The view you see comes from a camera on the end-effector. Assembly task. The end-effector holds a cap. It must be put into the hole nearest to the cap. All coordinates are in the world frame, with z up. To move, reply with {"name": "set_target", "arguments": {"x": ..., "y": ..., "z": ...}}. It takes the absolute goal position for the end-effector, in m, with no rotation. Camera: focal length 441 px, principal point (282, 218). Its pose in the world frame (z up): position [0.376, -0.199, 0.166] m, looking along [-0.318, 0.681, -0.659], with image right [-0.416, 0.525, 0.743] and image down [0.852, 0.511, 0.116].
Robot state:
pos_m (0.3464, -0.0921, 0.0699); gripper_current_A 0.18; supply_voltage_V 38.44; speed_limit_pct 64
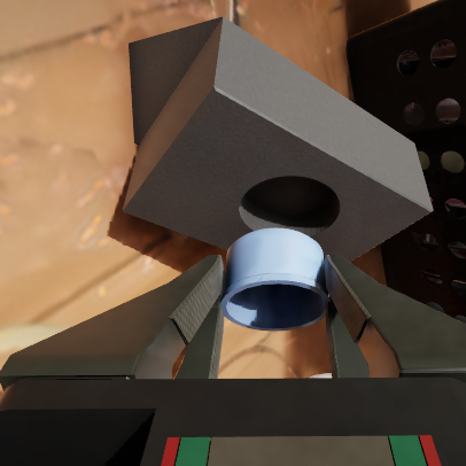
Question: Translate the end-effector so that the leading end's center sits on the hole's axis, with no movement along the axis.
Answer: {"name": "set_target", "arguments": {"x": 0.3432, "y": -0.0923, "z": 0.0754}}
